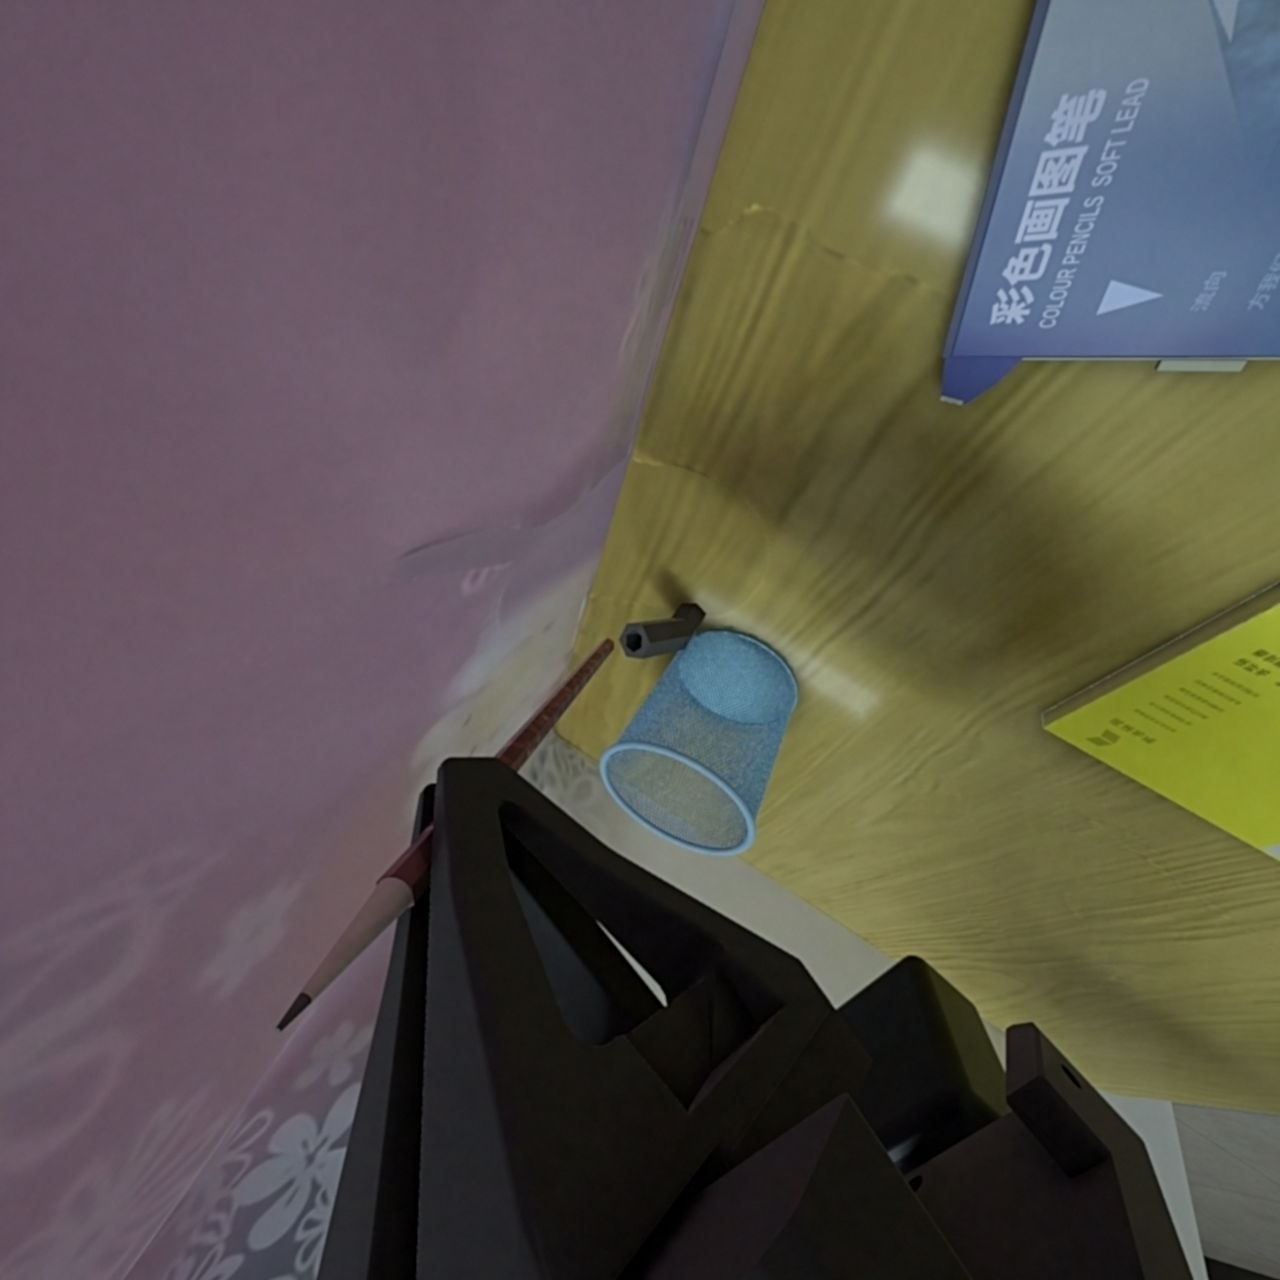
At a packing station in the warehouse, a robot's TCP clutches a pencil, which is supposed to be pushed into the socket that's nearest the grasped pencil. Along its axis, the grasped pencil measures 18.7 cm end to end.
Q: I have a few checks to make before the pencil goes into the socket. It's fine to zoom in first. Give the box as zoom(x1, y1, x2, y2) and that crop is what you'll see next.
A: zoom(510, 570, 650, 710)
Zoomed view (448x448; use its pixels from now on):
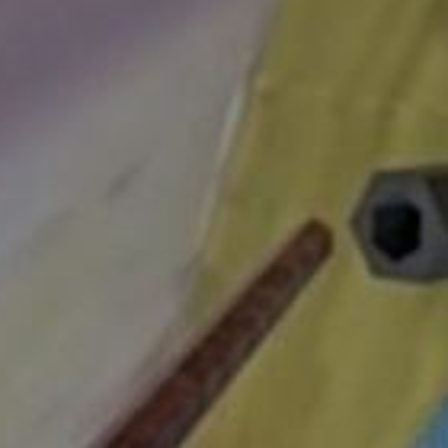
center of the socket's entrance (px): [396, 228]
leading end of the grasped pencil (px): [313, 239]
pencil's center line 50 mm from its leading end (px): [227, 340]
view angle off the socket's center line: 38 deg
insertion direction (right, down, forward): [0.59, -0.10, 0.80]
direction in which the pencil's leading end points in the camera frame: [0.15, -0.24, 0.96]
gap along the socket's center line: 24 mm
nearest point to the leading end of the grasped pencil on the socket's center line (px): [302, 244]
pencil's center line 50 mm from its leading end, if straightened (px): [59, 283]
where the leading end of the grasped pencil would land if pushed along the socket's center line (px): [406, 223]

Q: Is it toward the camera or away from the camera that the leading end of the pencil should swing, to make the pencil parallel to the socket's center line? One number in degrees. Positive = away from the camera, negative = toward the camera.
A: -26

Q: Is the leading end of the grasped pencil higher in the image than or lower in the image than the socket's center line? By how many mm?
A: 0 mm

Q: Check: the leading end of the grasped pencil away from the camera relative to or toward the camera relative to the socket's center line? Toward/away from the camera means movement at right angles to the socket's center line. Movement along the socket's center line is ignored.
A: toward

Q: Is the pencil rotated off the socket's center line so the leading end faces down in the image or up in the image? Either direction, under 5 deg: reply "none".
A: up
